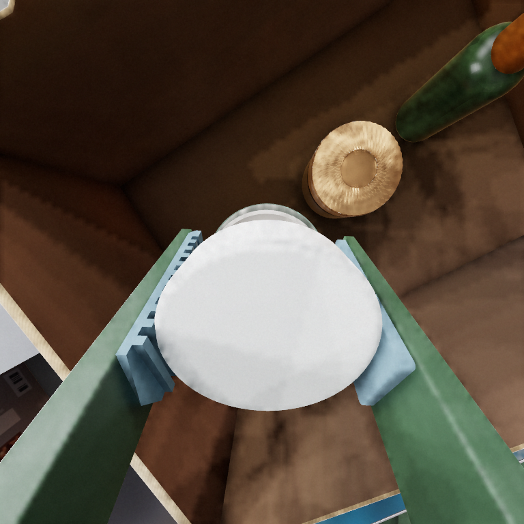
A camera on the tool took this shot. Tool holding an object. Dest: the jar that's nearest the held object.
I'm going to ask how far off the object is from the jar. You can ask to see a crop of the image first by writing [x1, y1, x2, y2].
[110, 120, 420, 430]
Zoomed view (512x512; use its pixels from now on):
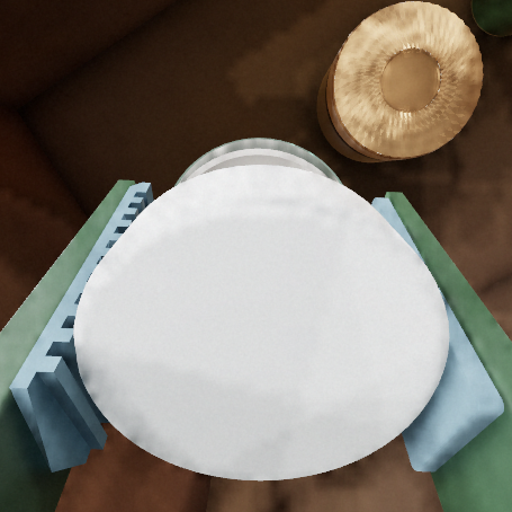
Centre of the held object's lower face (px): [258, 304]
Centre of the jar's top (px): [257, 249]
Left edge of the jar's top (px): [159, 248]
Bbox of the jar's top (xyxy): [160, 148, 357, 341]
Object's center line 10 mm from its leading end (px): [259, 345]
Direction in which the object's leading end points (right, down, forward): [0.01, -0.43, 0.90]
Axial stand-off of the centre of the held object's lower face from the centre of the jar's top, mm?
Unclear from nearly end-on: roughly 7 to 18 mm. A look from the side would settle it.
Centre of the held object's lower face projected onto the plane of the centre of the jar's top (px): [259, 278]
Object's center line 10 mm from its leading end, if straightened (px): [257, 330]
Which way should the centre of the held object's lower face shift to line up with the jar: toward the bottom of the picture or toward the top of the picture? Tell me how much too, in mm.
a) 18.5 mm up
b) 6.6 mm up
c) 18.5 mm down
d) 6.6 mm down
b
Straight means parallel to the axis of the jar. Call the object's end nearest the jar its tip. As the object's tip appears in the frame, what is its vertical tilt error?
Tip tilted up
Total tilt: 16 deg
